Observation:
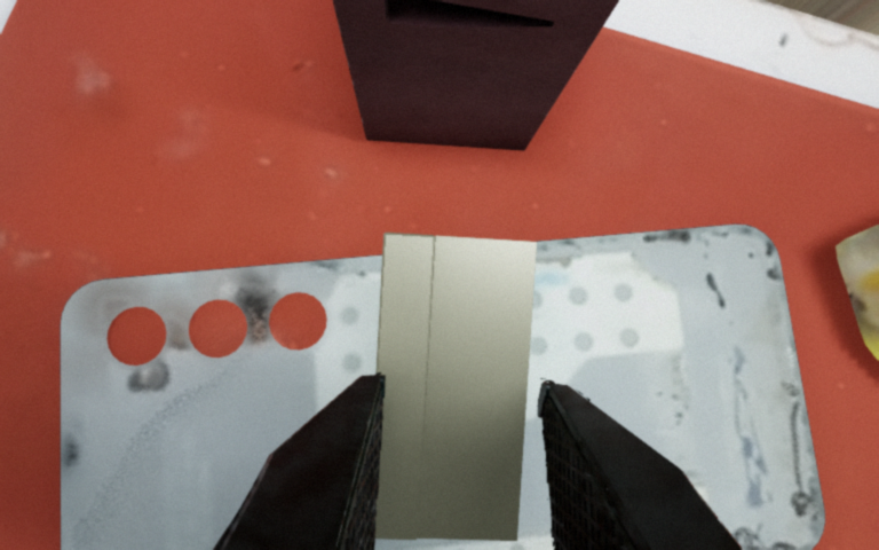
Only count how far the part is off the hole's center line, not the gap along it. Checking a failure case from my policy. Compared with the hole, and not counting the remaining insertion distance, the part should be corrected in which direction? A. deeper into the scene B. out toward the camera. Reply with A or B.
A
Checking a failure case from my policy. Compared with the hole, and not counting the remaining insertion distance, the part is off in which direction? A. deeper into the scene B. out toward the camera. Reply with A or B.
B
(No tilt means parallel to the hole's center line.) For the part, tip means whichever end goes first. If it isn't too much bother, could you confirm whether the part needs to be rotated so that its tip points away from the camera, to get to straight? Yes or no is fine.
Yes
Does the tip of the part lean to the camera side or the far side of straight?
It leans to the camera side, by 9°.
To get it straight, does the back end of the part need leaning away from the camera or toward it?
Toward the camera
